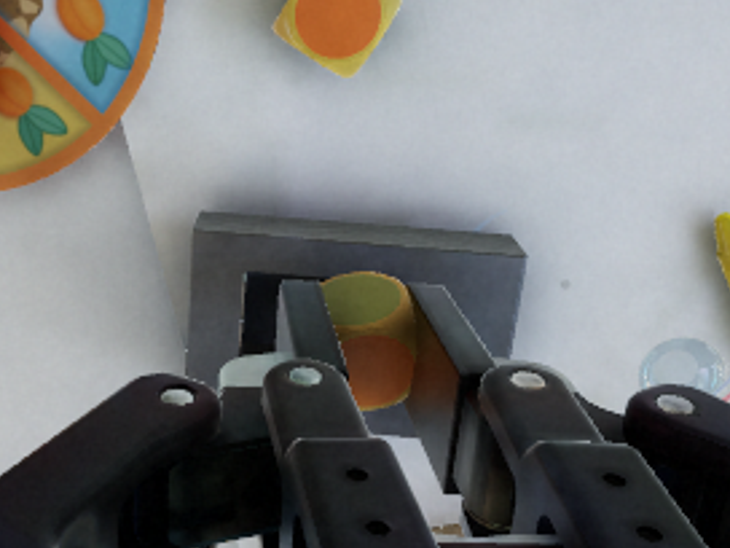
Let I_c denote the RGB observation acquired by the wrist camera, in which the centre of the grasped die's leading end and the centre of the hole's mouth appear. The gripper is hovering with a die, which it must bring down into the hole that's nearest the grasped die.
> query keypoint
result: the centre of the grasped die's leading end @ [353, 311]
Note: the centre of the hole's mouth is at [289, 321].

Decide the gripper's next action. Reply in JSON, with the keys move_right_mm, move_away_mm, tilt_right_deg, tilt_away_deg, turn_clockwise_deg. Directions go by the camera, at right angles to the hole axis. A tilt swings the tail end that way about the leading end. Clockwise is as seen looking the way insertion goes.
{"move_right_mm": -13.4, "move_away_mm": 6.7, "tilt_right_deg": -5, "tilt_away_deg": -14, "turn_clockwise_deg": 13}
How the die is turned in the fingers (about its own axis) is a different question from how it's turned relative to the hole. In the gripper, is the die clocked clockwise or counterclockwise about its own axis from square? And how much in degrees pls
counterclockwise, 13°
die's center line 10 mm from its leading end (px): [361, 341]
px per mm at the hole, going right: 4.6
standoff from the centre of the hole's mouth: 13.5 mm
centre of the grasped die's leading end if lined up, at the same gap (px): [287, 345]
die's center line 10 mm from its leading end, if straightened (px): [356, 330]
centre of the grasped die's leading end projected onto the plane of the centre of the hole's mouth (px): [350, 289]
